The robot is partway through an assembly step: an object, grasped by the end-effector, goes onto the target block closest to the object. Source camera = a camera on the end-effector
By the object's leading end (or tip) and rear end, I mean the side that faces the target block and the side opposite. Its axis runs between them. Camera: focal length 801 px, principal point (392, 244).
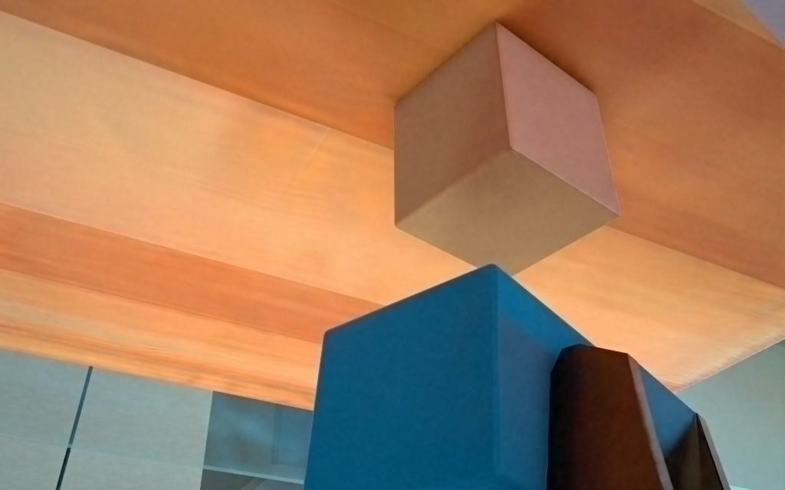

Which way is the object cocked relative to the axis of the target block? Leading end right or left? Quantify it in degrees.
3 degrees right
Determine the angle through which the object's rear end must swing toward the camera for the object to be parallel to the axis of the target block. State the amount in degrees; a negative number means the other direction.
-3
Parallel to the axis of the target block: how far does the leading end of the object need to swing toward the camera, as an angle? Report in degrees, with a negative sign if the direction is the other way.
3
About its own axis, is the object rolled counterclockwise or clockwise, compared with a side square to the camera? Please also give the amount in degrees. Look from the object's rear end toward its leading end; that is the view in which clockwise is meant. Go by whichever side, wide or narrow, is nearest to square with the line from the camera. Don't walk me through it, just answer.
32 degrees counterclockwise
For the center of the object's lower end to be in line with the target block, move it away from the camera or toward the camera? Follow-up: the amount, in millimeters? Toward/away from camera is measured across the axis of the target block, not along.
1.2 mm away
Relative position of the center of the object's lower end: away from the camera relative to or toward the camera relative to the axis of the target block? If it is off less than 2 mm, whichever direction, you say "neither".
neither
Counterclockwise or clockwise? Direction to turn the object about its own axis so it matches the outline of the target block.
counterclockwise
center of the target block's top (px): (507, 221)
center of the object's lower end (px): (524, 382)
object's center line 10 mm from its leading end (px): (527, 443)
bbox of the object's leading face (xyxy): [321, 257, 699, 464]
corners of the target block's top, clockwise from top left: (390, 227), (510, 143), (625, 216), (504, 283)
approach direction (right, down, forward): [-0.01, -0.82, 0.57]
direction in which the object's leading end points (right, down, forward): [0.06, -0.80, 0.60]
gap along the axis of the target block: 31.8 mm
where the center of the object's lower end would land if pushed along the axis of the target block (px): (506, 218)
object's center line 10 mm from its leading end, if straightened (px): (531, 444)
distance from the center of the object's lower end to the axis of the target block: 1.2 mm
